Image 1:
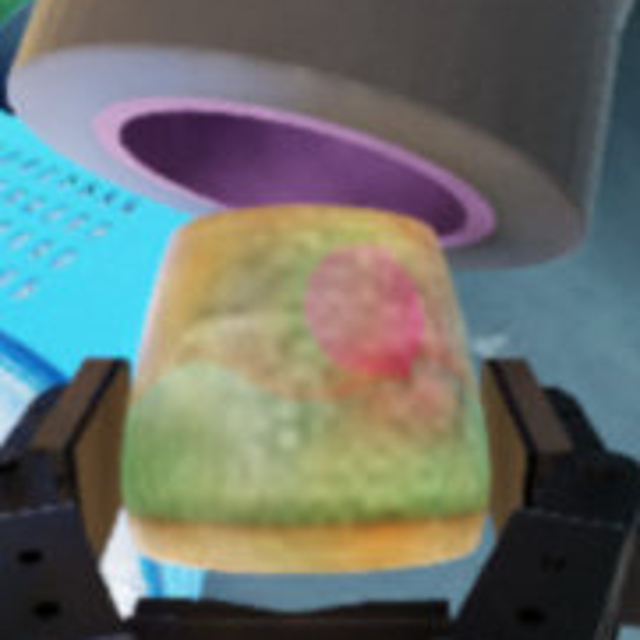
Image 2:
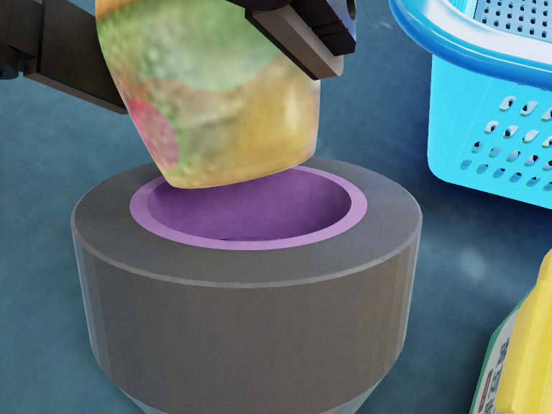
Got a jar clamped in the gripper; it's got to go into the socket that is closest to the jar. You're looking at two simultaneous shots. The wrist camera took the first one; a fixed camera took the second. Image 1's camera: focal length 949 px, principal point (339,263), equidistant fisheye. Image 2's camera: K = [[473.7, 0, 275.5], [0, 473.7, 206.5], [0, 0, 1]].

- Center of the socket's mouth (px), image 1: (291,183)
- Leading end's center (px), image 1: (303,234)
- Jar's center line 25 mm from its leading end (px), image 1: (304,382)
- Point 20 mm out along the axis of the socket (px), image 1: (261,297)
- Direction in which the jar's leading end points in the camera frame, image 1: [-0.01, -0.98, 0.18]
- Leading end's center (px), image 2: (242,167)
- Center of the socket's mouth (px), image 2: (249,195)
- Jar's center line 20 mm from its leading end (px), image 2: (227,100)
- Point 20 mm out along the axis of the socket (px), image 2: (249,129)
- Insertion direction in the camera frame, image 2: [-0.01, 0.92, 0.39]
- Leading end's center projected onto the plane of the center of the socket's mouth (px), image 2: (242,190)
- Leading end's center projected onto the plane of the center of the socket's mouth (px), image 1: (313,193)
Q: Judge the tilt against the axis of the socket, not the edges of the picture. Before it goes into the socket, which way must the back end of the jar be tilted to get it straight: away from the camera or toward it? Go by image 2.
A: The back end must be tilted 8° toward the camera.
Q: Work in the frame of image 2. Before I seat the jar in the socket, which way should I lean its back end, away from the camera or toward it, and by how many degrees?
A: Toward the camera, by 8 degrees.
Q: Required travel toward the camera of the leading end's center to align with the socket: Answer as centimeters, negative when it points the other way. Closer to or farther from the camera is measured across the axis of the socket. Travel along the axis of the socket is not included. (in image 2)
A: 0.43
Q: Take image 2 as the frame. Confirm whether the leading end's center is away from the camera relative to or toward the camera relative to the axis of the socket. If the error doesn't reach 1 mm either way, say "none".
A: Away
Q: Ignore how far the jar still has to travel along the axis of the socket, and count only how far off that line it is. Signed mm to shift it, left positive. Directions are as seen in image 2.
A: -2.1 mm
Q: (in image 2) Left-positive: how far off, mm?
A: 2.1 mm
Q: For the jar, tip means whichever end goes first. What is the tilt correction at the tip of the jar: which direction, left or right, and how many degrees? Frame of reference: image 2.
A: Left, 12°
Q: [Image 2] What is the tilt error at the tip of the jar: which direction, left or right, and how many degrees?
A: Right, 12°
